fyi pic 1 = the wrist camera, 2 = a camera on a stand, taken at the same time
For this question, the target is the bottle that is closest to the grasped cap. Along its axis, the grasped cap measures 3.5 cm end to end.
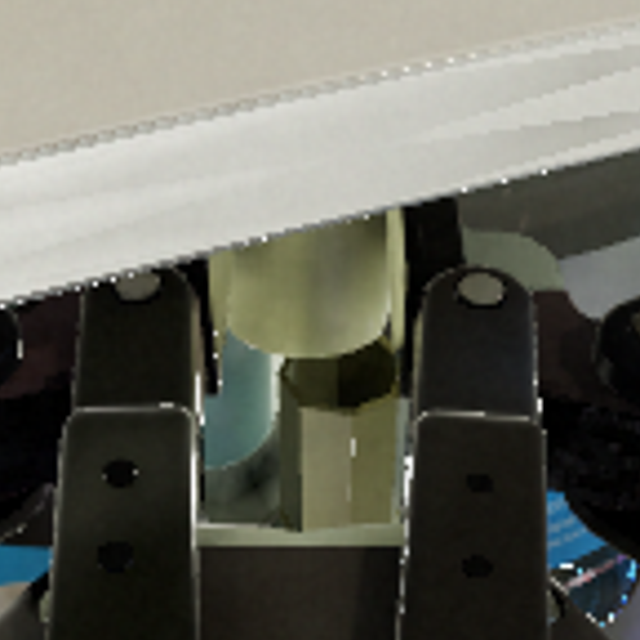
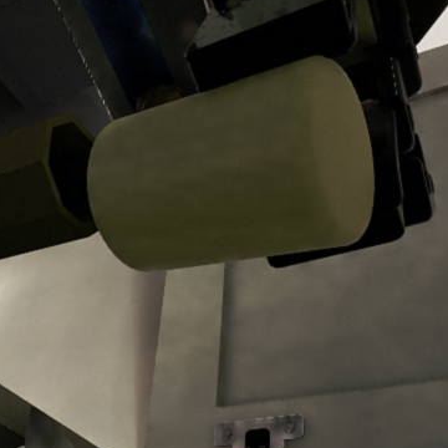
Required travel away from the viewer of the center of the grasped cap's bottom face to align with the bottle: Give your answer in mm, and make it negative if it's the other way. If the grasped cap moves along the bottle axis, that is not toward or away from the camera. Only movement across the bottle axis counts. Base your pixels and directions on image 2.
0
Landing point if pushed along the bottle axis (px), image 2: [91, 209]
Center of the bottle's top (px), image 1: [343, 369]
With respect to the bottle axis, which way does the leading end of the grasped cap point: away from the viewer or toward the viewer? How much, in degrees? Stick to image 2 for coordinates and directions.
Away, 11°
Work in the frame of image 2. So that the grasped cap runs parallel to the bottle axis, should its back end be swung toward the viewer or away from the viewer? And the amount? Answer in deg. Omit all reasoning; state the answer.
Away, 11°
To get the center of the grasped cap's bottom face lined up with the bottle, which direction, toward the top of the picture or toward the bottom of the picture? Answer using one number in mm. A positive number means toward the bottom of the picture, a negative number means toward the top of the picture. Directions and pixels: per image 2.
-6
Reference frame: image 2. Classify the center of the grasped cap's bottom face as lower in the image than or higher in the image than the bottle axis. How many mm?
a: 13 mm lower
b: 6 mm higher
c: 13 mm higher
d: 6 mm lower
d
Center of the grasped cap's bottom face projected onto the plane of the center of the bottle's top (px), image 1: [307, 361]
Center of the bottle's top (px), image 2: [80, 173]
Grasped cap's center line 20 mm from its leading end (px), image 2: [247, 173]
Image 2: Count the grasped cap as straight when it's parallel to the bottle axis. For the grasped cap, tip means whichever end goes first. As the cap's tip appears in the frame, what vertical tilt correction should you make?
Tip tilted down
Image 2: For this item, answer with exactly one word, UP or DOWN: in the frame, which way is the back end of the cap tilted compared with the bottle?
DOWN
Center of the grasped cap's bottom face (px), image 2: [135, 196]
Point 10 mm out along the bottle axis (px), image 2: [134, 157]
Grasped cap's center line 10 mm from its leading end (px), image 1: [307, 260]
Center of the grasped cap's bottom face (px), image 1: [306, 320]
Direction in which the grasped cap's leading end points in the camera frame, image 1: [0.01, 0.90, 0.43]
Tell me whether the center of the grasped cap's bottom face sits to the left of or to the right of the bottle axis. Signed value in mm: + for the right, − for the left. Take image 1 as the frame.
-6
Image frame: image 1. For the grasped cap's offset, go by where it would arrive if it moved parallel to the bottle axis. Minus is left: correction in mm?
6 mm
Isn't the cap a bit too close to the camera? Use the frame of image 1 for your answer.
No
